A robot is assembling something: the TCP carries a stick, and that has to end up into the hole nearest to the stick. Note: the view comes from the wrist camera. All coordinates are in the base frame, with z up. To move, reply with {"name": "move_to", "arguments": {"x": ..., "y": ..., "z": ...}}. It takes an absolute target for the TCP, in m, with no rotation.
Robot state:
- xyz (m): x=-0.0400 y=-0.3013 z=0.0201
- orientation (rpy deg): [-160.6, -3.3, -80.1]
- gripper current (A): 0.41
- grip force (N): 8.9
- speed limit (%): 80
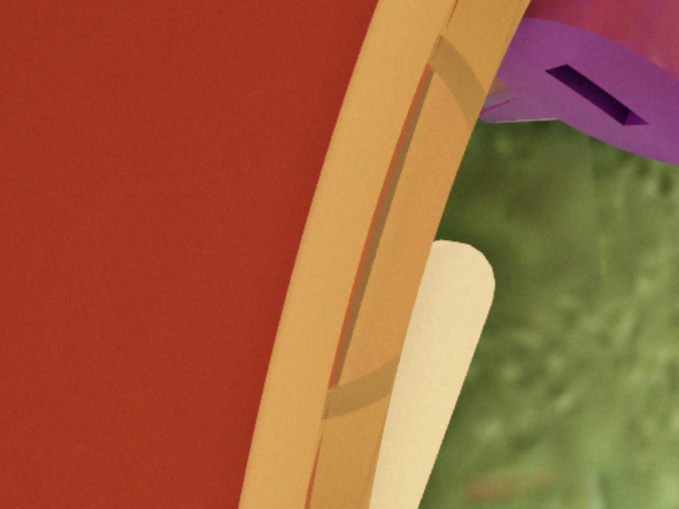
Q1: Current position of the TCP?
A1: x=-0.0400 y=-0.3013 z=0.0201
